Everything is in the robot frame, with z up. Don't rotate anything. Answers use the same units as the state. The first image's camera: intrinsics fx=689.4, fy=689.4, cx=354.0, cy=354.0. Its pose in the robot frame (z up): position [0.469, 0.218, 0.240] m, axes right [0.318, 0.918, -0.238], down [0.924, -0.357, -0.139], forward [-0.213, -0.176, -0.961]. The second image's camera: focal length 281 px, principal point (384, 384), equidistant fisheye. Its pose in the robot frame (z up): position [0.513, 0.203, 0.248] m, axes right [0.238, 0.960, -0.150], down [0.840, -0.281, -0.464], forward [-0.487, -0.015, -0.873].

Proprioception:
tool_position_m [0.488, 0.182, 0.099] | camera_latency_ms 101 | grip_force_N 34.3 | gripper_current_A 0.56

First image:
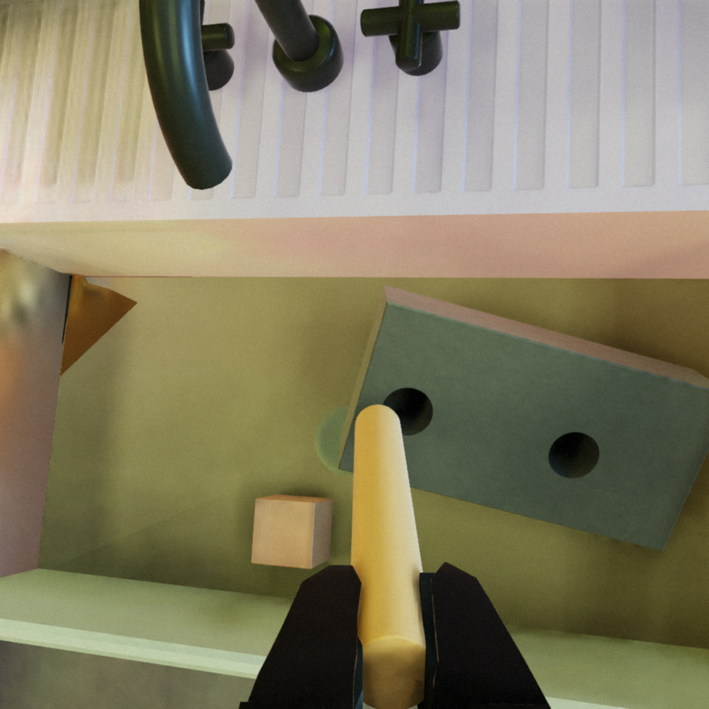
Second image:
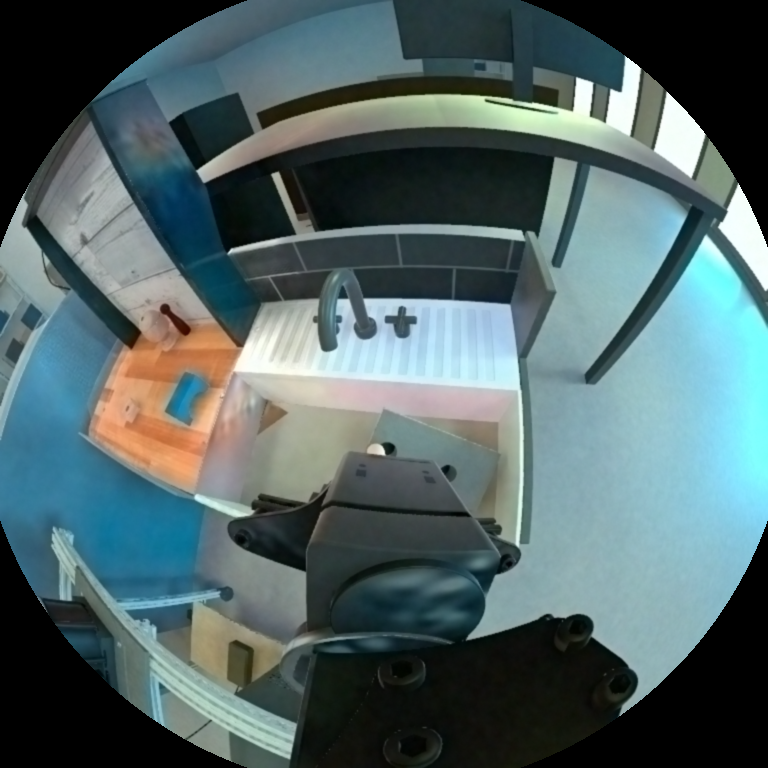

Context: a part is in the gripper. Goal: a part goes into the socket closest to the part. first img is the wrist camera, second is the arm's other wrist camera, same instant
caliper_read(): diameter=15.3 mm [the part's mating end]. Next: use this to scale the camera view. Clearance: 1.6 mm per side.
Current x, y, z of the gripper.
[0.488, 0.182, 0.099]
